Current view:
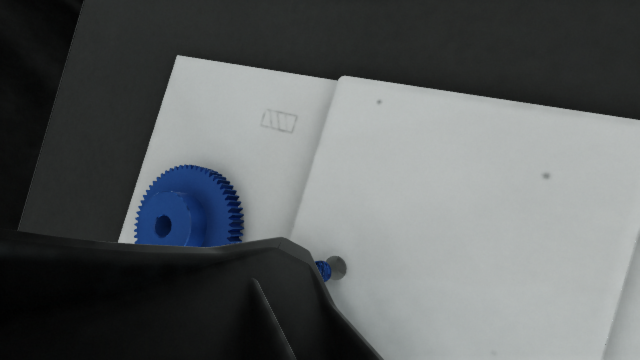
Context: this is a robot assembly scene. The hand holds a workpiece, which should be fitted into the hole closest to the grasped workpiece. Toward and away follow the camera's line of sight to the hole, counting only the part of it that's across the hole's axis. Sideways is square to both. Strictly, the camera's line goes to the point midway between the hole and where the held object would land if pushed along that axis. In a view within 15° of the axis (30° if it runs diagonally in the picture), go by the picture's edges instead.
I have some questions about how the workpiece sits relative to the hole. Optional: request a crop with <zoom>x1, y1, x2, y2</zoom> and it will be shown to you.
<zoom>270, 230, 370, 330</zoom>
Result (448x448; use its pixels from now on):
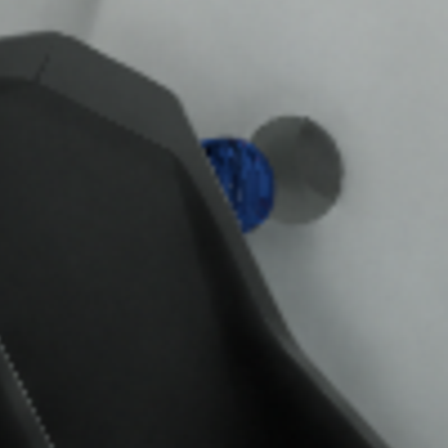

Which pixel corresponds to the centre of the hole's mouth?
(291, 170)

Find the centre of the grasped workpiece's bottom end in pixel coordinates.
(232, 185)

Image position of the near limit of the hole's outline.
(338, 153)

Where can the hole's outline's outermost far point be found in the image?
(245, 186)

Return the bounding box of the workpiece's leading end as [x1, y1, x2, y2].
[190, 136, 275, 235]

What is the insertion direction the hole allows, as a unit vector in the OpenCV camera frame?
[0.37, 0.13, 0.92]

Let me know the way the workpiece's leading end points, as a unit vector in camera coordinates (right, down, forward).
[0.47, 0.14, 0.87]

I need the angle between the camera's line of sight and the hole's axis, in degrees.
20.6°

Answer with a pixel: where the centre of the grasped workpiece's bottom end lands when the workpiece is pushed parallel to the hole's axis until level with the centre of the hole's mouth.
(253, 178)

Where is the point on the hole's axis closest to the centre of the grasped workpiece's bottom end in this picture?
(271, 177)

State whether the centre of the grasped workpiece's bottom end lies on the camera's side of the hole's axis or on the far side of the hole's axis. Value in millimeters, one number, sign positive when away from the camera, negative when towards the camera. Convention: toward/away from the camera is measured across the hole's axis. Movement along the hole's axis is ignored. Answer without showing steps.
+4

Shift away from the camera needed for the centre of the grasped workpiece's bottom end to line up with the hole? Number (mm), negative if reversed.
-4

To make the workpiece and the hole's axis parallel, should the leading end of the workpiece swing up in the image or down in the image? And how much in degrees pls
Unclear from this view: probably between 8.0° up and 24.0° down. A closer look or another angle would help.

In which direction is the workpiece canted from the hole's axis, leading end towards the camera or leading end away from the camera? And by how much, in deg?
Can't tell exactly from this view: somewhere between 30.0° towards and 2.0° away. I'd look again from closer, or from another side.

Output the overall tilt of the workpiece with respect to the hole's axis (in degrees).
6.3°
